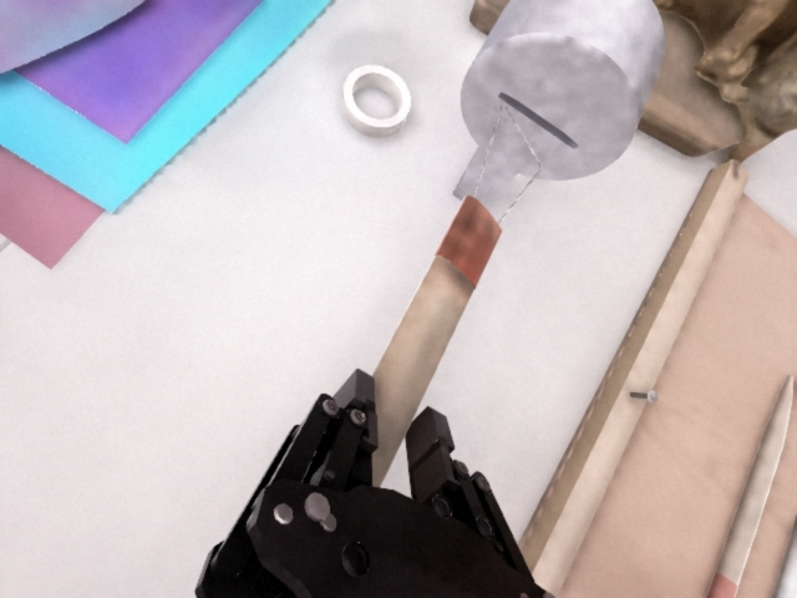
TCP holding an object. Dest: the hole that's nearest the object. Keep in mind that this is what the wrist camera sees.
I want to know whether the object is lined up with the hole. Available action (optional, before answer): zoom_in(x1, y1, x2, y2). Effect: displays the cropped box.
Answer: zoom_in(320, 0, 690, 370)
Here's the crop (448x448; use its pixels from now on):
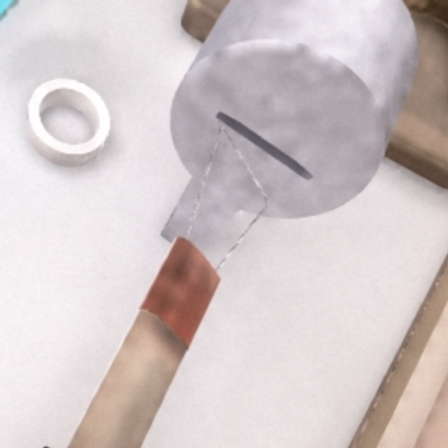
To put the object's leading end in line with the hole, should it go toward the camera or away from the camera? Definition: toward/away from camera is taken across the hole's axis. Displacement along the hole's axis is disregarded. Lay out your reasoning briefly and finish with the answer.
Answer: Leading end at x=247, y=164, hole at x=265, y=146
Gap along the axis ≈ 2.7 mm
Pushed straight in, it lands at x=249, y=159
Its miss has a component of 18.8 px away from the camera
Scale that way ≈ 1.99 px/mm
Offset = 18.8 / 1.99 = 9.4 mm
Answer: Toward
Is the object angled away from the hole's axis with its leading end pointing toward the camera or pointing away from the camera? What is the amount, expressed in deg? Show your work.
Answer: If it were straight, the object would be seen about 47° from end-on
It's seen about 48° from end-on
Its rear end leans 48 - 47 = 1° away from the camera, so its leading end points toward the camera
Answer: 1 degree toward
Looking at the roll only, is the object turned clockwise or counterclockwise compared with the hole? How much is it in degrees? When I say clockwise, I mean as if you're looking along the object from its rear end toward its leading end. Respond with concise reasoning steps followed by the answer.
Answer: Across its leading end, its midline runs from x=223, y=124 to x=268, y=200
Matched to the hole, that would run from x=205, y=136 to x=287, y=192
So it's rolled about 29° clockwise
Answer: 29 degrees clockwise
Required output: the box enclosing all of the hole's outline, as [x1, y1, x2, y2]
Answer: [217, 113, 311, 178]
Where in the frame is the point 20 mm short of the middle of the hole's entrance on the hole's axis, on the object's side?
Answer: x=246, y=184
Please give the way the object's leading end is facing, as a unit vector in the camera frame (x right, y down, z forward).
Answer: [0.46, -0.85, 0.25]
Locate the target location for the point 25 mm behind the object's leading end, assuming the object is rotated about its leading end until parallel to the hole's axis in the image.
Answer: x=223, y=211
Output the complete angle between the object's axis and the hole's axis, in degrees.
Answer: 1
